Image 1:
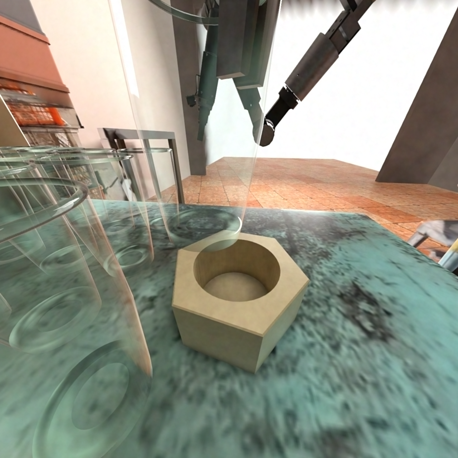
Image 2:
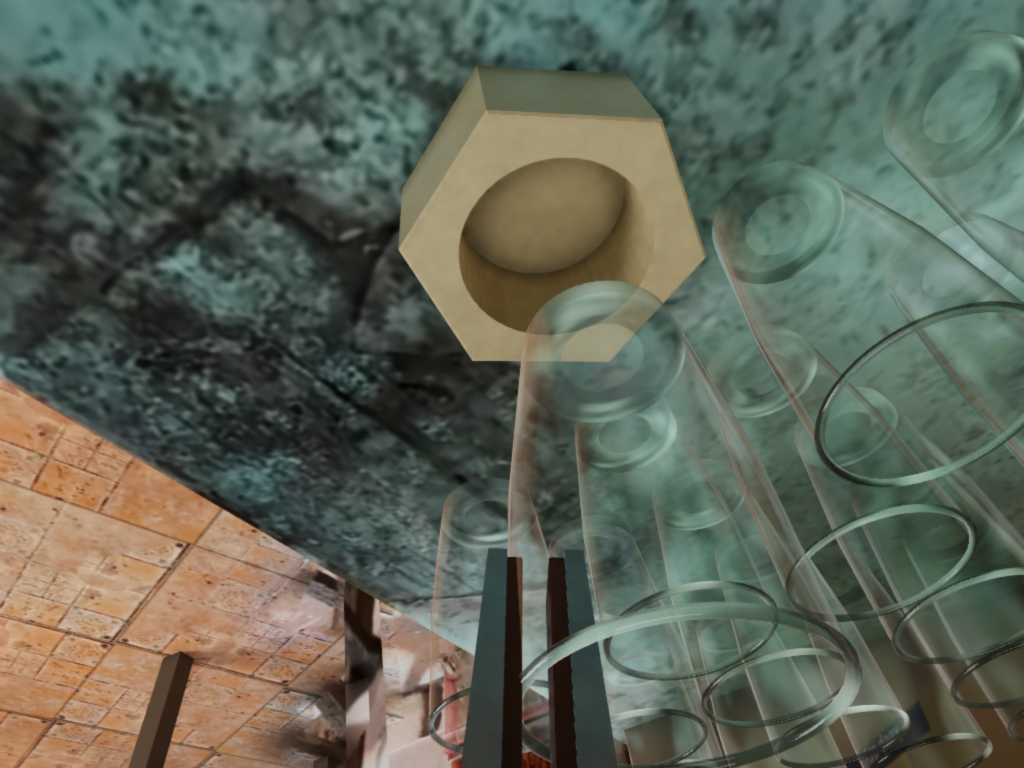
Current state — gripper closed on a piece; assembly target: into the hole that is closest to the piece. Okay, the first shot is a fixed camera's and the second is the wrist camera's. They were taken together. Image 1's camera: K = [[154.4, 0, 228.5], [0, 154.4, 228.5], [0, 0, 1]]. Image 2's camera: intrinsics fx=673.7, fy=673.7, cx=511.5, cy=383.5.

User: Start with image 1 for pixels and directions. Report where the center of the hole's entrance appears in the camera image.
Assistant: [236, 263]
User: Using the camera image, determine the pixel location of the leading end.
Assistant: [205, 231]
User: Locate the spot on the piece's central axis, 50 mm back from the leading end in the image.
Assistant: [202, 145]
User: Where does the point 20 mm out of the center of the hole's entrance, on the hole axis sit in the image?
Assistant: [237, 239]
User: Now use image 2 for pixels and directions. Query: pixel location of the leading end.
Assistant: [599, 346]
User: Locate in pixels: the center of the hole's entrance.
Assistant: [557, 254]
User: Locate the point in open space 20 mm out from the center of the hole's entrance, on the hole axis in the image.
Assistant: [567, 289]
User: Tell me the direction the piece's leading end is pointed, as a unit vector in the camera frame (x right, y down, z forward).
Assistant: [-0.04, -0.63, 0.77]
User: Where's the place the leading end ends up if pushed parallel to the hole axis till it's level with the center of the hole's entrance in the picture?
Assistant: [585, 306]
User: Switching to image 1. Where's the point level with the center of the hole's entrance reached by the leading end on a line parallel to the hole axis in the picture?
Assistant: [207, 257]
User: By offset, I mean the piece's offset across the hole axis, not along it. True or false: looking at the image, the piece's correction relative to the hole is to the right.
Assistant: True
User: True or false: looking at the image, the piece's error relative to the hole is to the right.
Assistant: False
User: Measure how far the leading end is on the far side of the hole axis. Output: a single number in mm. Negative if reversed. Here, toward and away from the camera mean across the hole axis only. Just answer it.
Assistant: 7.0
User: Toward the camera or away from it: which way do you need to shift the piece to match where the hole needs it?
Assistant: Toward
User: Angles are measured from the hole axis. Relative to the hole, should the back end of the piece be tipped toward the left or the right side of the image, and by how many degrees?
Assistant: Toward the left side, 2 degrees
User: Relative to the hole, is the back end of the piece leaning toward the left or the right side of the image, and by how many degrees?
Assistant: Toward the right side, 2 degrees
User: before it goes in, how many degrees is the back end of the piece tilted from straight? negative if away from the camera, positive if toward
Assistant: -2°
